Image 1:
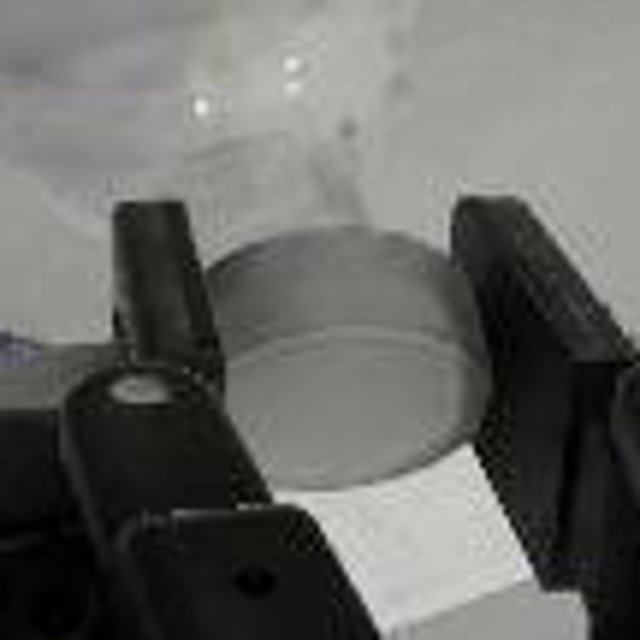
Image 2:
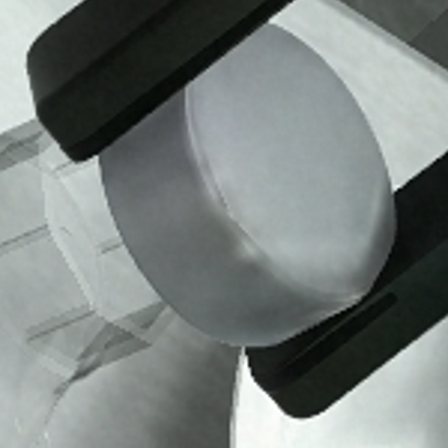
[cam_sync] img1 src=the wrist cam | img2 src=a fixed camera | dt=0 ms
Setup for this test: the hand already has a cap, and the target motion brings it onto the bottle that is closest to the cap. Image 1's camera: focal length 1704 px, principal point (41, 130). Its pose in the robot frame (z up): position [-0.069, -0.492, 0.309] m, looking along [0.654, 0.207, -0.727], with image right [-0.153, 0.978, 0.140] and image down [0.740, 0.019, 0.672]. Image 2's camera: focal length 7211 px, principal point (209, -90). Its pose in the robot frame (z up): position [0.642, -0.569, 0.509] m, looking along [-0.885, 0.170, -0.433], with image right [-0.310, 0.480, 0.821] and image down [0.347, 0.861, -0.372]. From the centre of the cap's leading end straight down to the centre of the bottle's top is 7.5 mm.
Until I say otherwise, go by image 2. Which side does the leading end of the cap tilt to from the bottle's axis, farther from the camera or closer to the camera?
Farther
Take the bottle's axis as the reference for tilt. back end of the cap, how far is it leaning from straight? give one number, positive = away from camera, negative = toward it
-8°
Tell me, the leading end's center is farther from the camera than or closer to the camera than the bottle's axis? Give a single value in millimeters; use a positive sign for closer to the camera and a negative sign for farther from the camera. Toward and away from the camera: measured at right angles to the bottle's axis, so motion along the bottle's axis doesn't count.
-4.0
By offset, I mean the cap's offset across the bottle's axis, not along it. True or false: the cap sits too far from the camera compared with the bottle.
True
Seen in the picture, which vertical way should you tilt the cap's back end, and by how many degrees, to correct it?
Down, 4°
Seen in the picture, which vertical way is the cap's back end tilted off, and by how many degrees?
Up, 4°
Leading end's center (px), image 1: (320, 313)
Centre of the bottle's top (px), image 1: (266, 280)
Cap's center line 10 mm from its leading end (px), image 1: (334, 400)
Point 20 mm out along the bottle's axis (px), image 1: (317, 438)
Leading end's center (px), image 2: (201, 206)
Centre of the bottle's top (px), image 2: (111, 223)
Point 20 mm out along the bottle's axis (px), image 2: (286, 147)
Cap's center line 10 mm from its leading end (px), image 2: (279, 165)
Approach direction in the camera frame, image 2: [-0.82, 0.37, 0.43]
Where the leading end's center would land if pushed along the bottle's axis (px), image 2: (137, 234)
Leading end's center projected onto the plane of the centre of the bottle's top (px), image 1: (301, 257)
